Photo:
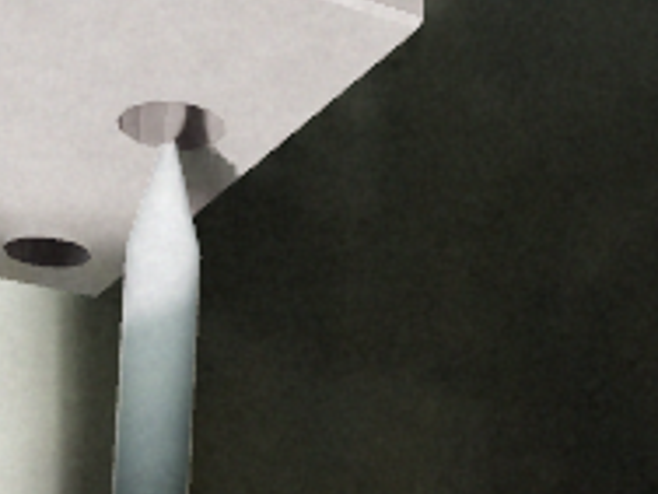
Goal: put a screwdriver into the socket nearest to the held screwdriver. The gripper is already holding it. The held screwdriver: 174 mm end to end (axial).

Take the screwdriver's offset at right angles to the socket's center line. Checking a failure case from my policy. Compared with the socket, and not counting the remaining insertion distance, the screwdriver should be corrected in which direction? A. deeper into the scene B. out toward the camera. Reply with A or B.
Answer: A
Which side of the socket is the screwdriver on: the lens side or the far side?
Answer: the lens side
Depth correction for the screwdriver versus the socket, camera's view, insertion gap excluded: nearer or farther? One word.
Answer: farther
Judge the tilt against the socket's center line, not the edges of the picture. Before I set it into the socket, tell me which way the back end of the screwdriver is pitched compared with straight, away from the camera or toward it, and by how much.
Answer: Toward the camera by 7°
